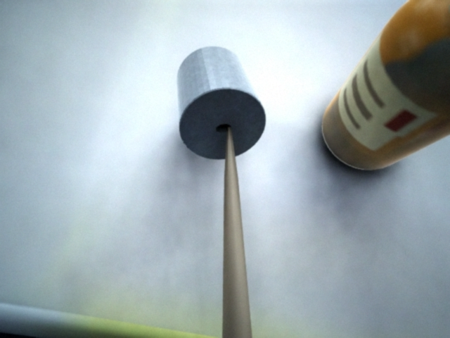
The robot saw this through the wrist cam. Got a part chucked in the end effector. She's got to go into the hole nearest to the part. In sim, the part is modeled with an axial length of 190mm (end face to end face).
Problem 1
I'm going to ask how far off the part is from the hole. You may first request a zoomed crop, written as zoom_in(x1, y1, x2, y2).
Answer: zoom_in(190, 80, 290, 180)
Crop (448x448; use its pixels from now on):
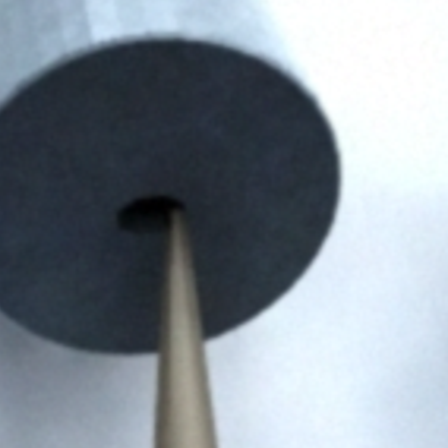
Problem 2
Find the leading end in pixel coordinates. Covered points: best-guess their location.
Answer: (176, 219)
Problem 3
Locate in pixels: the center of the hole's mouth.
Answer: (151, 215)
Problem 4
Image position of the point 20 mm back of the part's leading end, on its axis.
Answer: (181, 334)
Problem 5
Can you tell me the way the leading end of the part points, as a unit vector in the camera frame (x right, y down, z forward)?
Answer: [-0.01, -0.68, 0.73]
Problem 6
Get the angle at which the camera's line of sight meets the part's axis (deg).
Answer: 34
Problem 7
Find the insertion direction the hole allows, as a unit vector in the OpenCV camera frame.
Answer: [-0.16, -0.72, 0.68]
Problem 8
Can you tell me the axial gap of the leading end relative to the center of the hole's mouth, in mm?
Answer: 2
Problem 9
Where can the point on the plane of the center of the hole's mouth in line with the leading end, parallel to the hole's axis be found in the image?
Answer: (173, 208)
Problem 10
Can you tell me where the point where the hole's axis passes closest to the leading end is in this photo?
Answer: (154, 227)
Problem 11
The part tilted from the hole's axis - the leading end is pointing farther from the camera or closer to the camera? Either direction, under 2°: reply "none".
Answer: Farther
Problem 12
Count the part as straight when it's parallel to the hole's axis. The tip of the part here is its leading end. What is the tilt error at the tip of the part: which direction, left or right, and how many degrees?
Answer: Right, 7°
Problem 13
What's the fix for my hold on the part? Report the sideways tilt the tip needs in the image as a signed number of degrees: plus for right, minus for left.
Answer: -7°
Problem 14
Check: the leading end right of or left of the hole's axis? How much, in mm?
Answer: 3 mm right
